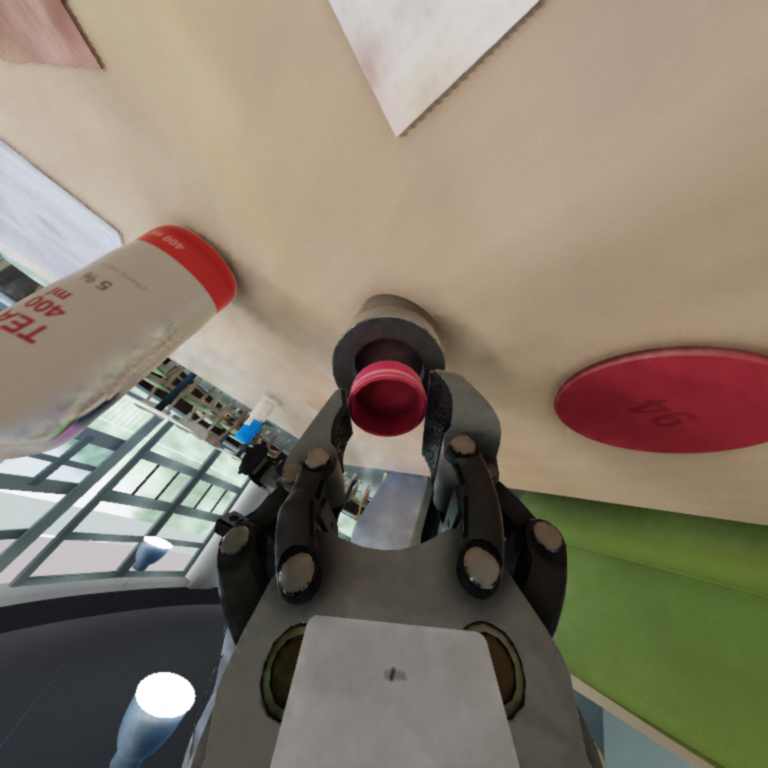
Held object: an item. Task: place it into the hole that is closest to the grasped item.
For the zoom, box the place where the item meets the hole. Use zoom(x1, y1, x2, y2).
zoom(280, 280, 450, 450)
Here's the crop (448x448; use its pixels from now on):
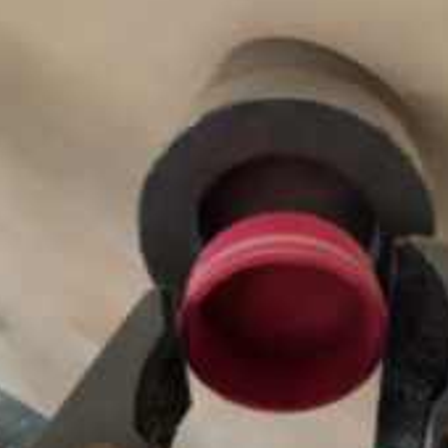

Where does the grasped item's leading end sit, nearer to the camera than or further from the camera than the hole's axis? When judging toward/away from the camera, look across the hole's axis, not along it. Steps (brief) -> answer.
Leading end at (282, 288), hole at (283, 242)
Gap along the axis ≈ 6.4 mm
Pushed straight in, it lands at (284, 272)
Its miss has a component of 29.7 px further from the camera
Scale that way ≈ 3.86 px/mm
Offset = 29.7 / 3.86 = 7.7 mm
=> further

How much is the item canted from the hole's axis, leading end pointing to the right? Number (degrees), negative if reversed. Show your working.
Leading end at (282, 288)
10 mm back along its center line: (283, 316)
If it were straight, that would be at (280, 314)
The difference has a component of 3.2 px to the right
At about 4.87 px/mm, that's 3.2 / 4.87 = 0.7 mm
Its back end leans asin(0.7 / 10) = 4° that way, so its leading end points to the left
=> -4

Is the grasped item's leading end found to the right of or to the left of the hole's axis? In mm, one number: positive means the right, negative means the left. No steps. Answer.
0.8

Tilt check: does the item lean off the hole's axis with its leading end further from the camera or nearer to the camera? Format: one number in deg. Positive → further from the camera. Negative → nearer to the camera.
-2
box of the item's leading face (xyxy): [193, 209, 372, 355]
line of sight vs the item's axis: 36°
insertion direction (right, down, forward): [0.06, -0.52, 0.85]
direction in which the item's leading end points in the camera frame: [0.00, -0.56, 0.83]
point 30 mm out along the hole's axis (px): (275, 322)
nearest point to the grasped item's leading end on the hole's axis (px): (282, 257)
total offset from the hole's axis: 7.7 mm
